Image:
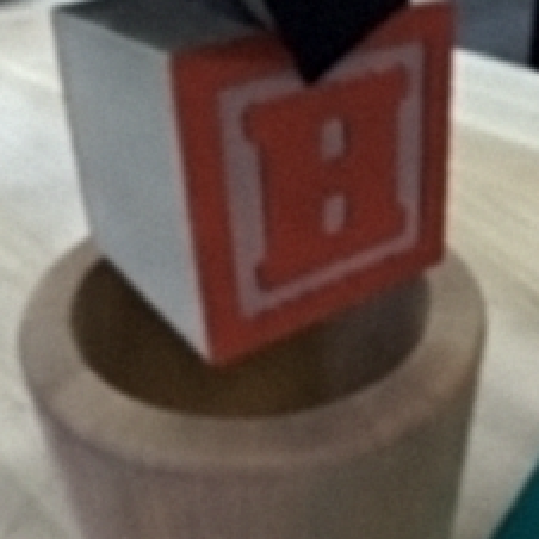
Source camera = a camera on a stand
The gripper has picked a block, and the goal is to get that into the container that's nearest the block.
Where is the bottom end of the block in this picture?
(258, 251)
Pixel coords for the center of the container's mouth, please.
(249, 290)
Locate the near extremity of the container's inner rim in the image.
(256, 416)
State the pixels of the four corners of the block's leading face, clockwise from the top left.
(91, 242), (288, 172), (444, 261), (213, 369)
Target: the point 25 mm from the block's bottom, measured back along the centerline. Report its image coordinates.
(240, 33)
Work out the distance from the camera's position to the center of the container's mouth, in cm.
9.4 cm
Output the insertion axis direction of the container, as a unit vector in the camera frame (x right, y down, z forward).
[-0.01, 0.83, 0.56]
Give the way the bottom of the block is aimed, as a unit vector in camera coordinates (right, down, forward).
[0.02, 0.83, 0.56]
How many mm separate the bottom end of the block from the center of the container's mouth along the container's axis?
8.0 mm
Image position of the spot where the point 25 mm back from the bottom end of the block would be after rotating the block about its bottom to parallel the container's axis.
(248, 33)
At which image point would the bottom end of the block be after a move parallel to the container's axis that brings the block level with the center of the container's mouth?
(261, 308)
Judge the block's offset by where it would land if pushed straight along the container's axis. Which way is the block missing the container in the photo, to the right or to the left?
It's missing it to the right.
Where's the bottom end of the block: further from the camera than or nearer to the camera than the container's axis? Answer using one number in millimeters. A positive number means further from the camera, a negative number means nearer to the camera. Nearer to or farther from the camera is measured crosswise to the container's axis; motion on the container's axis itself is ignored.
-4.0
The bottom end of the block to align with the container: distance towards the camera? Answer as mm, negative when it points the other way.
-4.0
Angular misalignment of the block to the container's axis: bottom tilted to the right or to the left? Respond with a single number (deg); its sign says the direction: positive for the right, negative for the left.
2
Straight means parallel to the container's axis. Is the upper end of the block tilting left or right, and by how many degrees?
Left, 2 degrees
